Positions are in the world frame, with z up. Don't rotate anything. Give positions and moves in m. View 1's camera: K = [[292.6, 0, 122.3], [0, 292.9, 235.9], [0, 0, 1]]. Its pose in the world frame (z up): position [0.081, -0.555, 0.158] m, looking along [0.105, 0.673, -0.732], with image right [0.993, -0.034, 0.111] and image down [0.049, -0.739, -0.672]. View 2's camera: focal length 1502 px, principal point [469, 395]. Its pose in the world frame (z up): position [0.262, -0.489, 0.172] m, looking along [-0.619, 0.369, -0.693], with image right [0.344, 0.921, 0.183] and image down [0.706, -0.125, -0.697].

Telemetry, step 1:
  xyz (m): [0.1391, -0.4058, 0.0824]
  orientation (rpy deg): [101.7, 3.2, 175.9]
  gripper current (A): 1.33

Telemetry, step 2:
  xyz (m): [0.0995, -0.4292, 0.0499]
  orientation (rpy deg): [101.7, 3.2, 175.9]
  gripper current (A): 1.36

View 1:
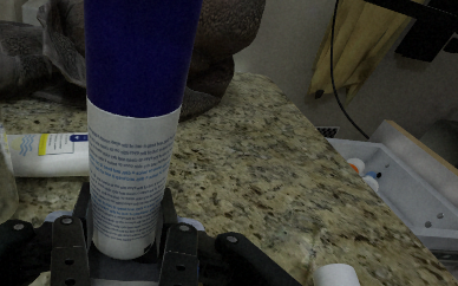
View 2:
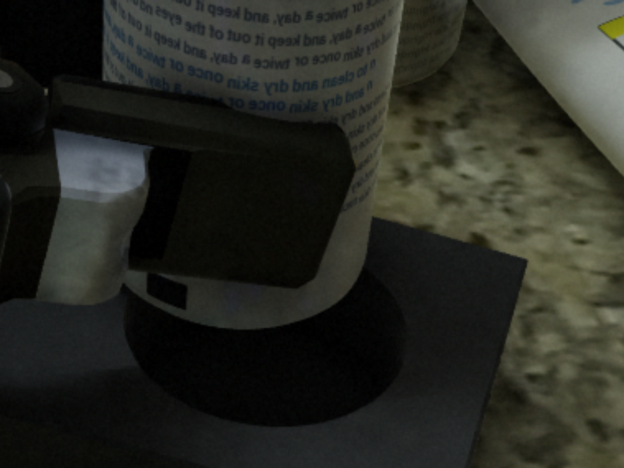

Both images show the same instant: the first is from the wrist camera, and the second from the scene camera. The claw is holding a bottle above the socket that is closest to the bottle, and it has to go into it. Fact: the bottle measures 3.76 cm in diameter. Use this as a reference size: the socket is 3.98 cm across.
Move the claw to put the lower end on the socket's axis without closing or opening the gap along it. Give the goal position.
[0.1130, -0.4277, 0.0499]

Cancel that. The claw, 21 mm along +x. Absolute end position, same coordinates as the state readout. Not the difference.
[0.1205, -0.4292, 0.0499]

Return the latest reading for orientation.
[101.7, 3.2, 175.9]

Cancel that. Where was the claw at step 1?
[0.1391, -0.4058, 0.0824]
